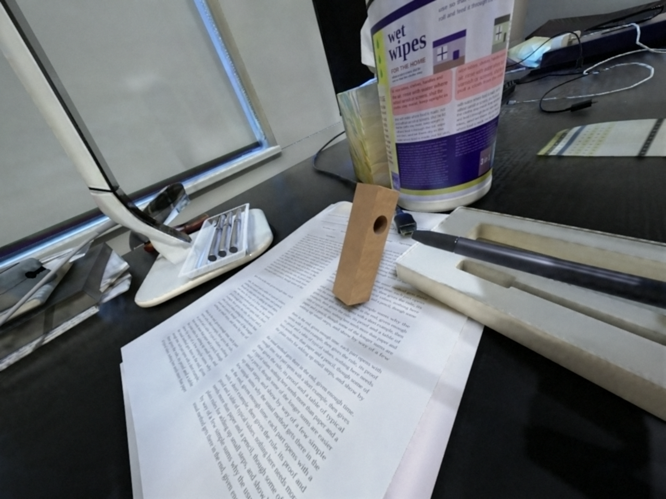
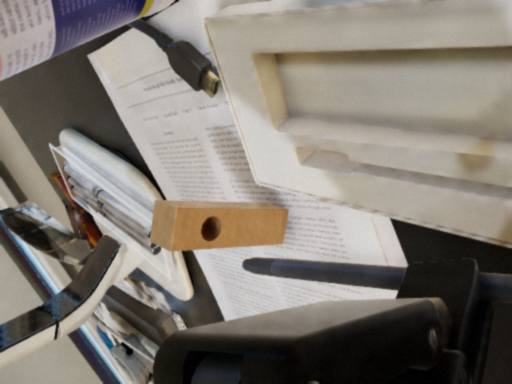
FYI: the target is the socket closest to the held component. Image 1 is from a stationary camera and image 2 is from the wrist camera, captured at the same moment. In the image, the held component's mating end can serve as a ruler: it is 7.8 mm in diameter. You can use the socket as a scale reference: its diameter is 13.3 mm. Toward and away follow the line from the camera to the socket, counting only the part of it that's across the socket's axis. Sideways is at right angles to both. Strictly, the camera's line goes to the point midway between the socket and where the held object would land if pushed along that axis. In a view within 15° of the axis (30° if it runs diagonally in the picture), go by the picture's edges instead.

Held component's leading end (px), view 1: (411,234)
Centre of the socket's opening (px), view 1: (380,225)
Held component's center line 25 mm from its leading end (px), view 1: (464,246)
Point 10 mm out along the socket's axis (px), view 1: (392,229)
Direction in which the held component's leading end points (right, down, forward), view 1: [-0.76, -0.28, 0.58]
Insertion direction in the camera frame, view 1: [-0.59, -0.32, 0.74]
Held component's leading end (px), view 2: (244,264)
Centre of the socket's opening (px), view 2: (211,228)
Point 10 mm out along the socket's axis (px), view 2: (223,233)
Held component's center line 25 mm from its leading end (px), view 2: (282,268)
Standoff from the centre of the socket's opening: 29.8 mm
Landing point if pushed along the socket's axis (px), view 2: (206,247)
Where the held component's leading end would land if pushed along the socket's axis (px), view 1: (371,221)

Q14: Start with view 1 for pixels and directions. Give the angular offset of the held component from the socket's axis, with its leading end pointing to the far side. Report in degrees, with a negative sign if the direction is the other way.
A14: -13.5

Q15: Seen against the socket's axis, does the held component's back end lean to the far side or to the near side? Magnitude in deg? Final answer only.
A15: 13.5° to the far side

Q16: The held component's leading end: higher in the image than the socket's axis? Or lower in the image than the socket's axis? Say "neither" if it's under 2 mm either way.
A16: neither

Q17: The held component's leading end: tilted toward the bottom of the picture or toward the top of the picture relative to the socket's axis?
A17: Down

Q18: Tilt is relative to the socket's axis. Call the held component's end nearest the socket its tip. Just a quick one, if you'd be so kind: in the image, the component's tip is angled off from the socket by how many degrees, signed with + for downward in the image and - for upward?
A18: +3.8°

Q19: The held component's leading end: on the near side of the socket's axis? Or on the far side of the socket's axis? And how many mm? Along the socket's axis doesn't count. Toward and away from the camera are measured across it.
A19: 10.0 mm to the near side

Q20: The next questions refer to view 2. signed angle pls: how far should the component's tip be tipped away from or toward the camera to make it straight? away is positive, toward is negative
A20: -6.8°
